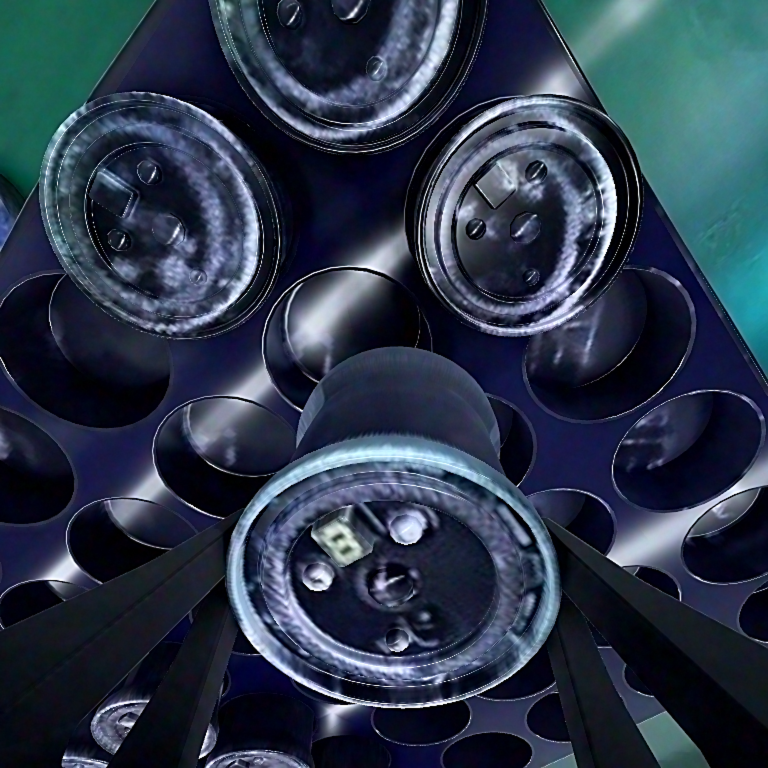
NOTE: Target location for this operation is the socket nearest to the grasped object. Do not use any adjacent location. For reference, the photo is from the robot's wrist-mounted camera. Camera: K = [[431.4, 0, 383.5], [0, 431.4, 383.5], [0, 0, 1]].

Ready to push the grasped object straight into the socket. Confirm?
No. Swing the grasped object's back end 5.0° right and 4.7° to the far side, pivoting on its leading end. Shift the grasped object 19.1 mm left and 15.8 mm to the near side. Then guide it straight in.
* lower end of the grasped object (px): (397, 437)
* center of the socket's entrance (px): (349, 353)
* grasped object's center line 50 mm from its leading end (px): (393, 528)
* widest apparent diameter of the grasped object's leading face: 191 px
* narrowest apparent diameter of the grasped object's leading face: 169 px
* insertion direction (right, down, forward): [-0.03, -0.44, 0.90]
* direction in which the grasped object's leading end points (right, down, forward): [0.05, -0.36, 0.93]
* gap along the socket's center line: 43.5 mm
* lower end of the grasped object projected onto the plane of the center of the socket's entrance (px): (391, 385)
